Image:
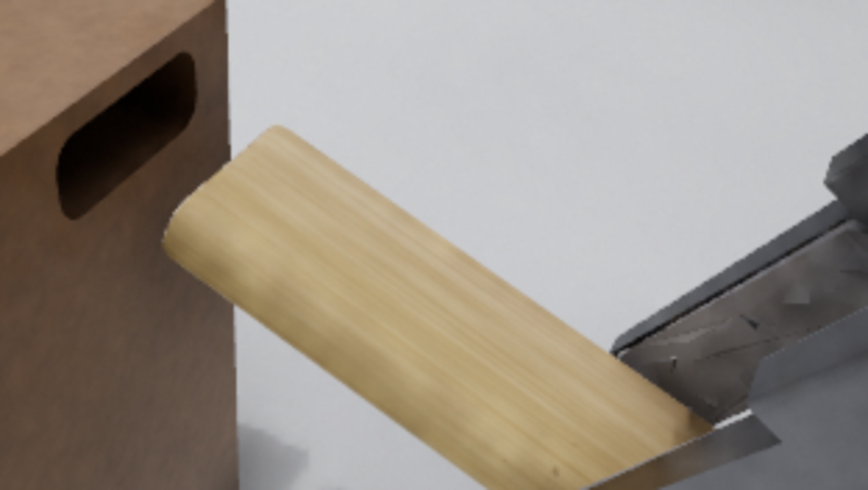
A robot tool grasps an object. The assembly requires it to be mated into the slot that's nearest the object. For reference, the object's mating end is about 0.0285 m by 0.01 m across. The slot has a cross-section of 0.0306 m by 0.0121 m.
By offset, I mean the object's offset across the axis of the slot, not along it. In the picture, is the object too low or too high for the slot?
It's too low in the picture.
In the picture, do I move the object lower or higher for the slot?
Move it higher in the picture.
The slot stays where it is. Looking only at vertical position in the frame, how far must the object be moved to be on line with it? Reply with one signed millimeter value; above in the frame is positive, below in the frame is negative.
+2.6 mm
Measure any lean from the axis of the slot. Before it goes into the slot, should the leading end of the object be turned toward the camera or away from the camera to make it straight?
away
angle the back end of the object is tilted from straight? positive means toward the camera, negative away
-13°
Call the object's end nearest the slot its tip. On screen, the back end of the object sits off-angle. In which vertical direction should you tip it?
Up
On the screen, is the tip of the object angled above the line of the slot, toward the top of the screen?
Yes
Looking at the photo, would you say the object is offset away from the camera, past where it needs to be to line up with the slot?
Yes
